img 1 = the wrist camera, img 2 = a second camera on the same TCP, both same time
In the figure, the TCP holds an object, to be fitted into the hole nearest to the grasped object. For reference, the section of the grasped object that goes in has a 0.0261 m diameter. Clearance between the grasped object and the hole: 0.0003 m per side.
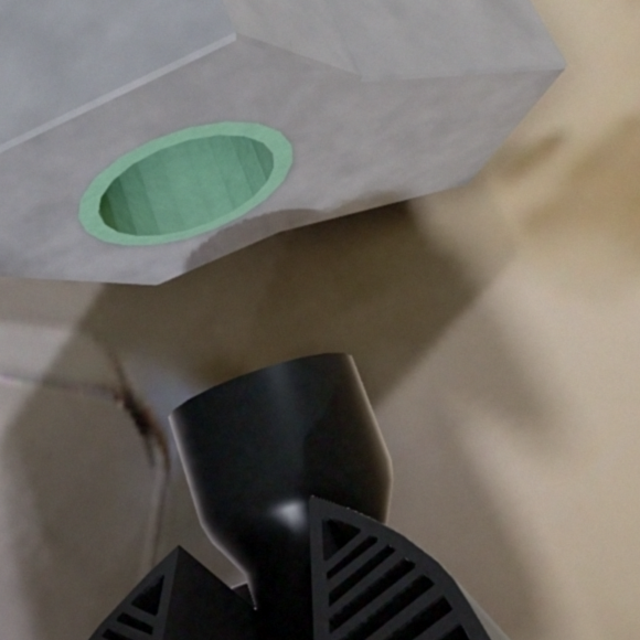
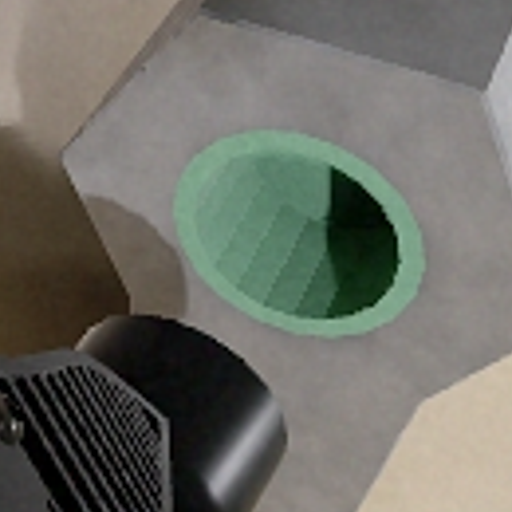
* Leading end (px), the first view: (260, 389)
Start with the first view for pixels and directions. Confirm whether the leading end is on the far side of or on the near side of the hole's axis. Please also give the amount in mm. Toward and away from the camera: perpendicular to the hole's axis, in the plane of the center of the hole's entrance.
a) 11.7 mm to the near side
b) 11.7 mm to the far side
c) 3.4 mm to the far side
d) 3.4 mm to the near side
c
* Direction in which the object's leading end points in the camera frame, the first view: [-0.30, -0.89, 0.33]
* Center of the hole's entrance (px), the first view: (187, 189)
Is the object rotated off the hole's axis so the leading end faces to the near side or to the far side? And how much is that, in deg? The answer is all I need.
Near side, 3 degrees
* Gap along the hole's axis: 31.0 mm
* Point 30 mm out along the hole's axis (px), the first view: (253, 377)
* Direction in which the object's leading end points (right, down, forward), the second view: [0.50, -0.59, 0.63]
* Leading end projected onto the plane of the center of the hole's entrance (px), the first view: (193, 198)
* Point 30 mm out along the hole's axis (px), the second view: (208, 399)
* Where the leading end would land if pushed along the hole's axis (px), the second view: (269, 239)
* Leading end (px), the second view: (178, 404)
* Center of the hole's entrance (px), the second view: (293, 238)
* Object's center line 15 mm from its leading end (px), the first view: (297, 497)
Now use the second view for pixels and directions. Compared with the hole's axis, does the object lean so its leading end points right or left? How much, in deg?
Right, 3 degrees
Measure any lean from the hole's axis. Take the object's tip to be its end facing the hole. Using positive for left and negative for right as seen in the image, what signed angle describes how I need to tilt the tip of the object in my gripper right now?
3°
